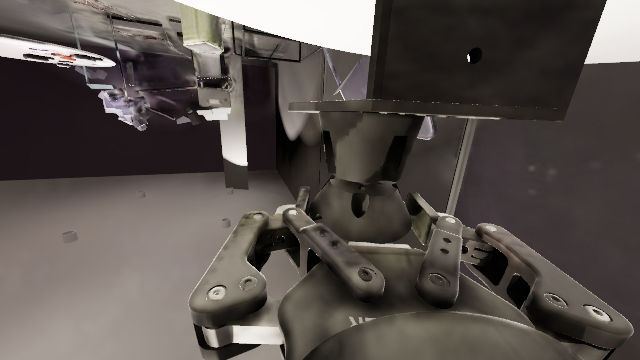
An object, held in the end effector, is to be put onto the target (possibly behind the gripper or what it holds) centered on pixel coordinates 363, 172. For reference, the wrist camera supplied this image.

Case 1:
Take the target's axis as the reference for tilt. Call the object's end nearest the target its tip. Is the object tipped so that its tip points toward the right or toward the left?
Its tip points toward the right.
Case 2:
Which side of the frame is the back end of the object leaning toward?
Left
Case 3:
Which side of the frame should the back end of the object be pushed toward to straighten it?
Right
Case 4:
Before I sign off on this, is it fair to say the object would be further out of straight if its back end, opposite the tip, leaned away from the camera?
Yes
